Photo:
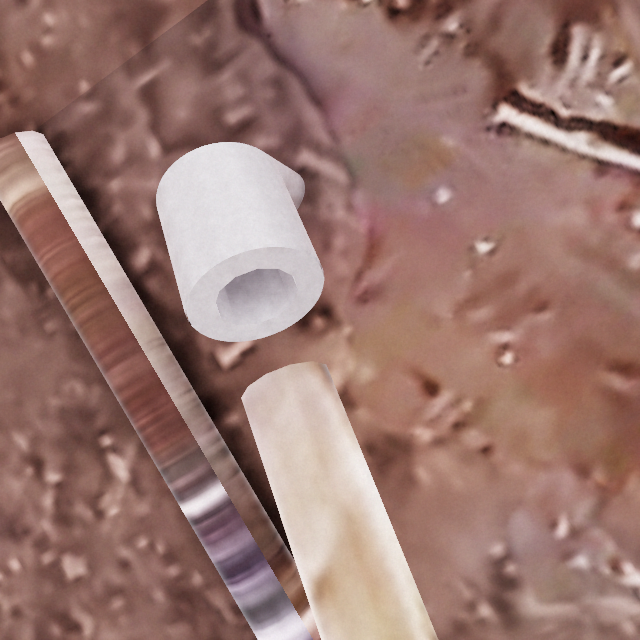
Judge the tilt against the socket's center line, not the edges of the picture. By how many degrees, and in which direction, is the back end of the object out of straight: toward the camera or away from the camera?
8°, away from the camera

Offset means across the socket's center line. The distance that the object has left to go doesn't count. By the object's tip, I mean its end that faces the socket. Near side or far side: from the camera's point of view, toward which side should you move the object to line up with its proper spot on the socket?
Far side
